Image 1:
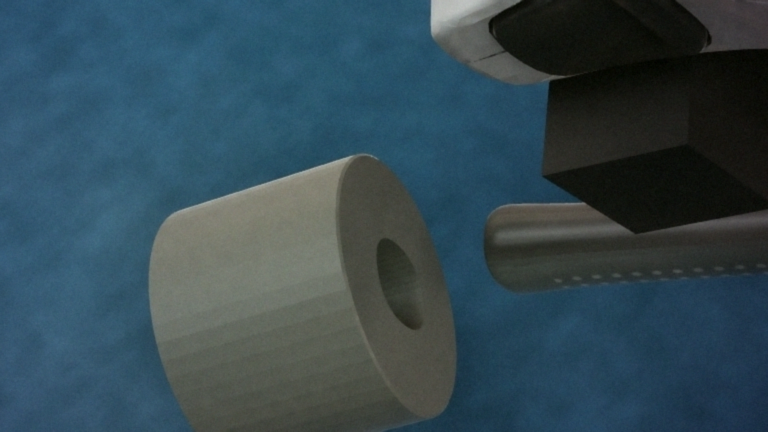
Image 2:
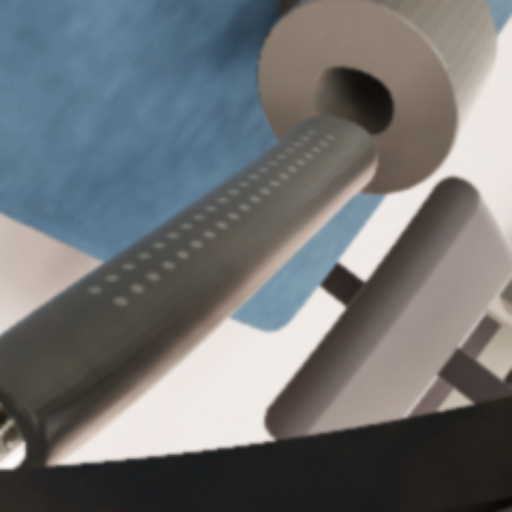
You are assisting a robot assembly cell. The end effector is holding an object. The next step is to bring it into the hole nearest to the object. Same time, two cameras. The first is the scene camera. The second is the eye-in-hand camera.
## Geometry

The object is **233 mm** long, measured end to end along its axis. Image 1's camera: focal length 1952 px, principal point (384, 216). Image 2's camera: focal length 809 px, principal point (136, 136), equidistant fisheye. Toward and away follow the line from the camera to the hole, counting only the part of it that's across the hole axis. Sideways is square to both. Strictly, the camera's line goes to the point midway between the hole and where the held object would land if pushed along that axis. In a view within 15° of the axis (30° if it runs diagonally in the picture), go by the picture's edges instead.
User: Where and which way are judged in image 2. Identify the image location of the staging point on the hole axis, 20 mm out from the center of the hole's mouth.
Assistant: (325, 134)
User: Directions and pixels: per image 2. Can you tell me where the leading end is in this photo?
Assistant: (338, 149)
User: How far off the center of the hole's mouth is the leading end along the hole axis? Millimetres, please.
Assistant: 28.2 mm
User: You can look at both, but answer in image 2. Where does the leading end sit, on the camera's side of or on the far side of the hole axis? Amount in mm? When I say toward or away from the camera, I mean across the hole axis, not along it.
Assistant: camera's side, 5.3 mm
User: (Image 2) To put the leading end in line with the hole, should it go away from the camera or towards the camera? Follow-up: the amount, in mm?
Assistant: away, 5.3 mm
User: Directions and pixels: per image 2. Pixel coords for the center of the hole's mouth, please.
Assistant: (352, 101)
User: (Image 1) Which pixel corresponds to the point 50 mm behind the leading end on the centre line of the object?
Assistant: (714, 235)
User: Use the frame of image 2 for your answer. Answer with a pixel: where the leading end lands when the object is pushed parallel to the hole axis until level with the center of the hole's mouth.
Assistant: (375, 101)
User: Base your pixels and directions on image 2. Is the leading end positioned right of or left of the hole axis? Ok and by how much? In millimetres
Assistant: right, 5.2 mm
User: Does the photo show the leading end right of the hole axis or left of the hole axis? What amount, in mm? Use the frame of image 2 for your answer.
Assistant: right, 5.2 mm
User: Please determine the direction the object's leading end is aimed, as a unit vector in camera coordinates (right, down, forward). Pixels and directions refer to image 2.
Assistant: [0.56, -0.28, 0.78]
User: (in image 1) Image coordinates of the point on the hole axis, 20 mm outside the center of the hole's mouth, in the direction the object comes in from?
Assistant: (478, 261)
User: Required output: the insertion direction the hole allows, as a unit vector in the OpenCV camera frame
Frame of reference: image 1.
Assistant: [-0.90, 0.27, 0.35]
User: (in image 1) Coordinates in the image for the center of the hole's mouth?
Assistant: (400, 284)
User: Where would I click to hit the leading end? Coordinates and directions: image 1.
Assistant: (500, 250)
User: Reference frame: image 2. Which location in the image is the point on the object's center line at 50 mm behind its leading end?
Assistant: (253, 220)
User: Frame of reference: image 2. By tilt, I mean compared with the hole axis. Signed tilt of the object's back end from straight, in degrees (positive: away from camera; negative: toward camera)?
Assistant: -12°
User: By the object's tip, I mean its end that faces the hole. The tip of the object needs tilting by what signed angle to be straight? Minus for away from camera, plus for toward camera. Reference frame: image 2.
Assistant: +12°
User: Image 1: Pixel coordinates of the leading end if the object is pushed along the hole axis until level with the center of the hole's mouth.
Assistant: (388, 283)
